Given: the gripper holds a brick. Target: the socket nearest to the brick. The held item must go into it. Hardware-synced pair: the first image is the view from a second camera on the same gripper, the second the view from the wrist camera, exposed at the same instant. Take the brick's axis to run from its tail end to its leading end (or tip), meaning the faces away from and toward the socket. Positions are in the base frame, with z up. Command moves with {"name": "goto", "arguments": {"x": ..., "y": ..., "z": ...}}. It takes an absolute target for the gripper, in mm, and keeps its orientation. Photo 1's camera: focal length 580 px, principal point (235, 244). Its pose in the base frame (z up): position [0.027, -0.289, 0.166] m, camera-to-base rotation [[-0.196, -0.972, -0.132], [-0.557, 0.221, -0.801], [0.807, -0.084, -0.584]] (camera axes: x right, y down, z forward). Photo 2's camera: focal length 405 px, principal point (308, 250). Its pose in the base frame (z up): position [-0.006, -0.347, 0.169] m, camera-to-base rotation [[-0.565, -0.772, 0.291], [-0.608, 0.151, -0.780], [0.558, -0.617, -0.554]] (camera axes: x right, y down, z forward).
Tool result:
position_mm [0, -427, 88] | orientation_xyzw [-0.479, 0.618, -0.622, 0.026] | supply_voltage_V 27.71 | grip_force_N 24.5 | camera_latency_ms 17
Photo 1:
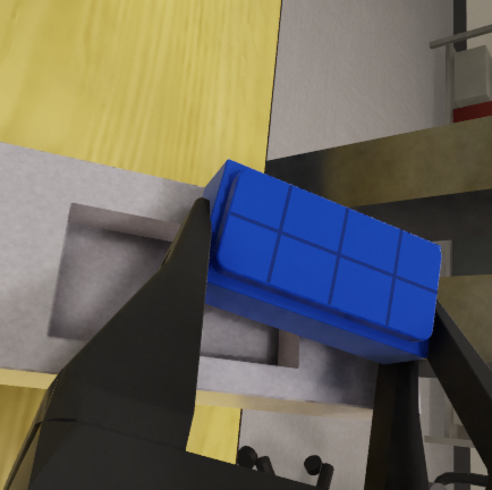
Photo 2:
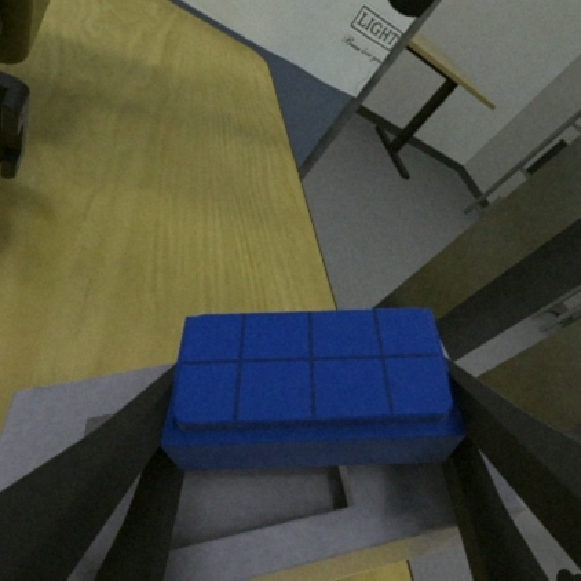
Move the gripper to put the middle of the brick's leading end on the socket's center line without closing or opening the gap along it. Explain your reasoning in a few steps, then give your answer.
Now at [0, -427, 88]
Move by [7, 23, -15]
x: 0 + 7 = 7
y: -427 + 23 = -404
z: 88 - 15 = 73
=> {"name": "goto", "arguments": {"x": 7, "y": -404, "z": 73}}
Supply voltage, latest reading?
27.71 V
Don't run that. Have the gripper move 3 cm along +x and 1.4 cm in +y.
{"name": "goto", "arguments": {"x": 30, "y": -413, "z": 88}}
